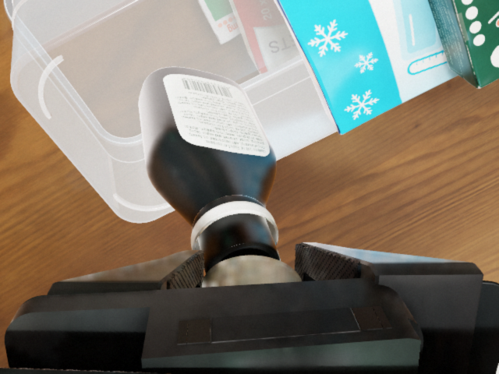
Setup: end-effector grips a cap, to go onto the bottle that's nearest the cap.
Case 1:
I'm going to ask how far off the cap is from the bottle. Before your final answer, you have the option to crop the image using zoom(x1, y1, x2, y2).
zoom(170, 200, 330, 360)
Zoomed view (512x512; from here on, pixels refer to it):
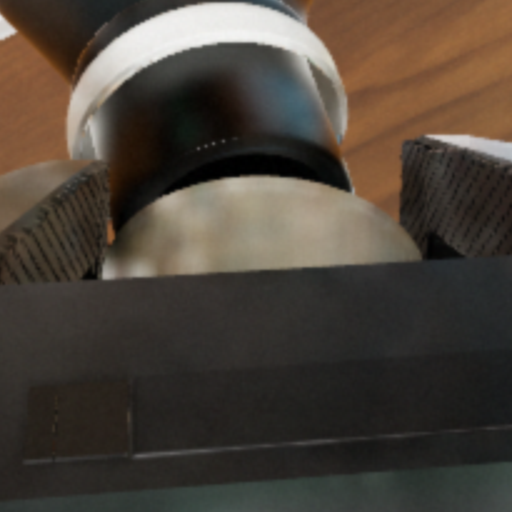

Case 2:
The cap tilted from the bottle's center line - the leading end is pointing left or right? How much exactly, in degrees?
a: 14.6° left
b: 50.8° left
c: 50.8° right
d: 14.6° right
d

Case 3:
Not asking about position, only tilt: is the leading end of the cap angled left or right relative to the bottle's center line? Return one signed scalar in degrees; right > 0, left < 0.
14.6

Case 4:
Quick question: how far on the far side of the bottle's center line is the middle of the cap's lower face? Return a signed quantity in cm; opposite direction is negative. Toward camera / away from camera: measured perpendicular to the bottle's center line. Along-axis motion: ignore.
-0.46

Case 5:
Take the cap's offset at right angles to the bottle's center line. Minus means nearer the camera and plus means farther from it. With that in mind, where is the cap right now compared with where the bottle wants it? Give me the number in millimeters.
-4.6 mm

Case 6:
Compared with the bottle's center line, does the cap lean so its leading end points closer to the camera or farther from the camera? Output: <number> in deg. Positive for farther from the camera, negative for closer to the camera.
-0.2
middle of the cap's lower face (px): (264, 281)
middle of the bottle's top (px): (237, 224)
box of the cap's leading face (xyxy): [103, 175, 425, 375]
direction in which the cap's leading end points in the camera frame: [0.02, -0.67, 0.74]

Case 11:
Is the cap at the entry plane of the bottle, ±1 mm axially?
no
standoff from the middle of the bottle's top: 1.19 cm
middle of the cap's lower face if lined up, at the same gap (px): (264, 314)
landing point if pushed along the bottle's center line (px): (236, 192)
